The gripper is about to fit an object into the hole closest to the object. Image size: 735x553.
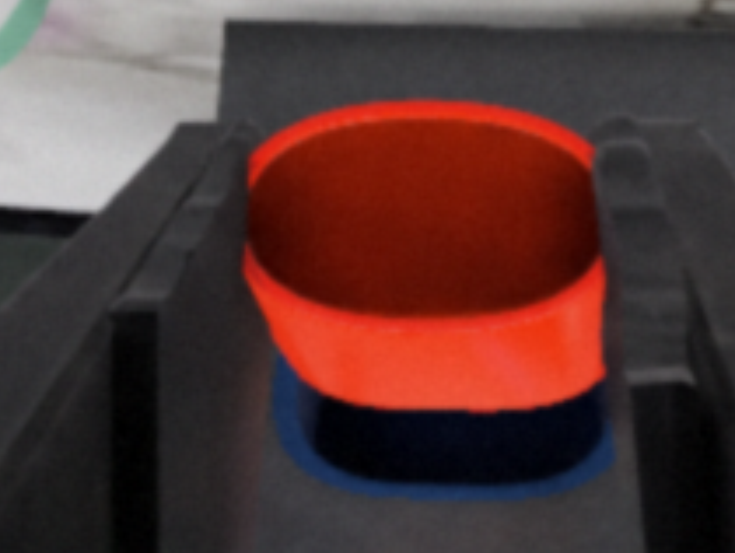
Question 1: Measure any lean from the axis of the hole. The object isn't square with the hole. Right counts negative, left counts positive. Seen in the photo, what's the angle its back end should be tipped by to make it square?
-2°
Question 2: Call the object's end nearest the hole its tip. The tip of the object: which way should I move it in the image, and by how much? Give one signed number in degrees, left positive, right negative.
2°
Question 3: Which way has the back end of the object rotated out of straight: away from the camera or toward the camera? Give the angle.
Toward the camera, 7°
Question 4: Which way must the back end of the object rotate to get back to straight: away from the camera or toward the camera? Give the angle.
Away from the camera, 7°
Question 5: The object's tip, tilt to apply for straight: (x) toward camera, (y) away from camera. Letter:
x
